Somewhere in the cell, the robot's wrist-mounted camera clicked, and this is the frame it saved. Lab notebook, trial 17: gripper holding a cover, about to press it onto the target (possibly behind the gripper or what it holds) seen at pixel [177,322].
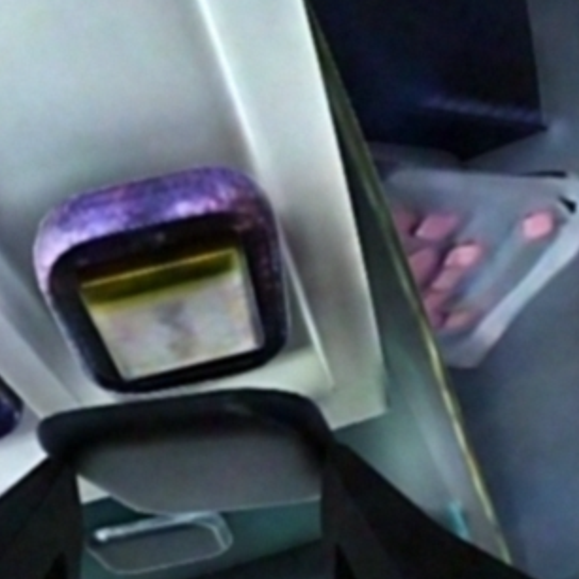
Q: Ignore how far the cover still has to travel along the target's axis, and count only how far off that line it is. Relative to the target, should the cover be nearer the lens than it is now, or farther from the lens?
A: Farther
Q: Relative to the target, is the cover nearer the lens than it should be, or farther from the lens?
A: Nearer
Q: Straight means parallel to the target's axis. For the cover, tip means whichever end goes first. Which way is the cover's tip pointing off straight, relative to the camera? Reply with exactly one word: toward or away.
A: toward
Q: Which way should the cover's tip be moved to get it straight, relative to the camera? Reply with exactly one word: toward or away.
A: away
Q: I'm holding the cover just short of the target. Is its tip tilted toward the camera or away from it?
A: Toward the camera.
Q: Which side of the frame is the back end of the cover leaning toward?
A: Left
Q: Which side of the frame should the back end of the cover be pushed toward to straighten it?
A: Right
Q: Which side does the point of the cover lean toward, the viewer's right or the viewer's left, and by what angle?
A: The viewer's right, 8°
